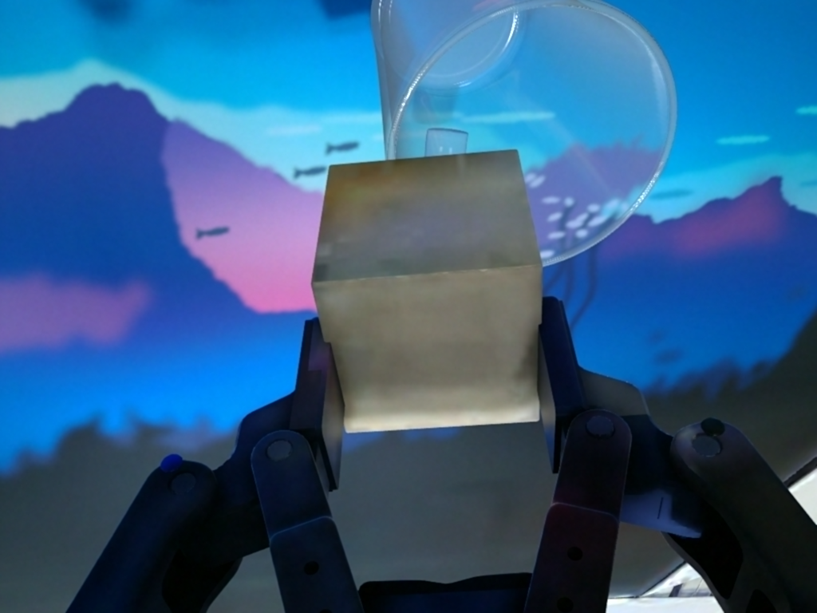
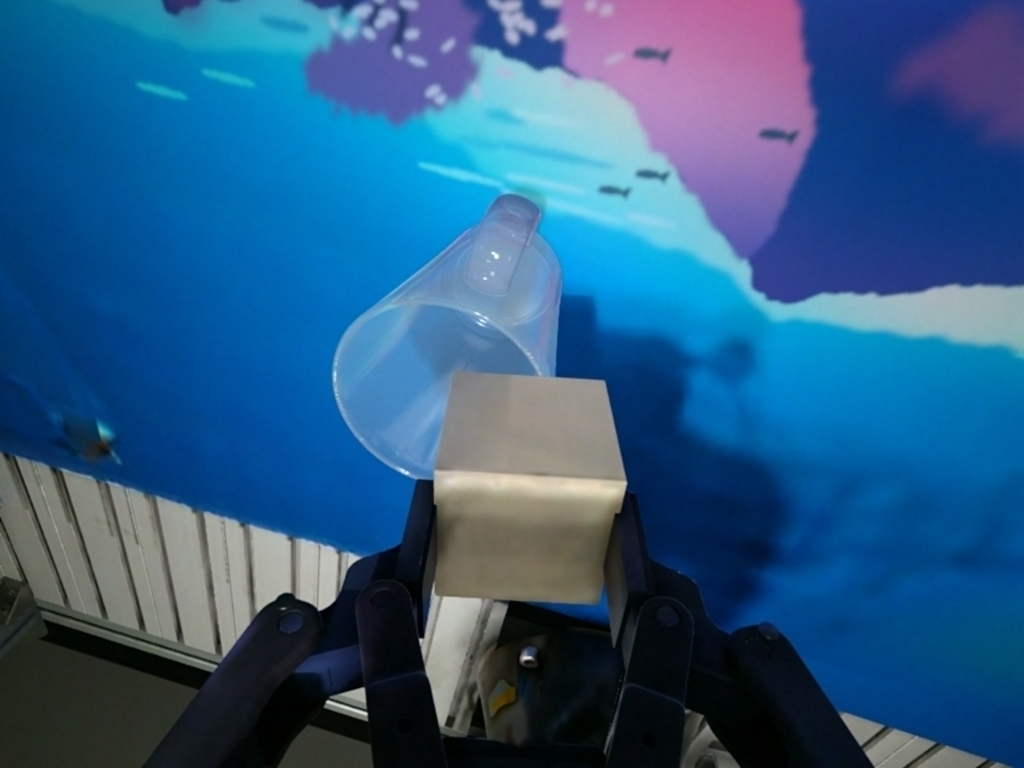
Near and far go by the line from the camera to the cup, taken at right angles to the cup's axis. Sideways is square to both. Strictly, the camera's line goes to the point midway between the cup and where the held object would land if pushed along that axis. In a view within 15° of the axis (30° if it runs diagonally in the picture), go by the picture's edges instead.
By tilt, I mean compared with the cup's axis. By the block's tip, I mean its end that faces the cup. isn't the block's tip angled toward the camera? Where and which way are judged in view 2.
no
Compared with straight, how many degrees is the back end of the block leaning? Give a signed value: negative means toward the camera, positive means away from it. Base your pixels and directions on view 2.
-3°
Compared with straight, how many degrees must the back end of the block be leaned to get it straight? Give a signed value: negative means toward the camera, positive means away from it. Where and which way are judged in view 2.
+3°
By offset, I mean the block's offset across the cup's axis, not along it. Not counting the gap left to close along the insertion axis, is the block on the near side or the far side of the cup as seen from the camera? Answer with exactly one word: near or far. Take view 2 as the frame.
near
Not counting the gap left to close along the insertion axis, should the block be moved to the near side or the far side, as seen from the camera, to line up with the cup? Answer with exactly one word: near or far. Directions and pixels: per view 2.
far
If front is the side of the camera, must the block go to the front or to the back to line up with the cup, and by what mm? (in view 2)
To the back, 18 mm.
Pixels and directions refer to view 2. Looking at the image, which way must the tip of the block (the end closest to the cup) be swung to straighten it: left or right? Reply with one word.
right
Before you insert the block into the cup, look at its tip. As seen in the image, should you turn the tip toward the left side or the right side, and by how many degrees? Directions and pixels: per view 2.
The right side, 9 degrees
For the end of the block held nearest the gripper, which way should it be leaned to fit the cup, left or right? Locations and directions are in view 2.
left
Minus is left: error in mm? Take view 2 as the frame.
34 mm
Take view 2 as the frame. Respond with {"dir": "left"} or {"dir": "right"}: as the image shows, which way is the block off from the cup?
{"dir": "right"}
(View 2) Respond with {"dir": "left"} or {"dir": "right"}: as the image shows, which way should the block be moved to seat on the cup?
{"dir": "left"}
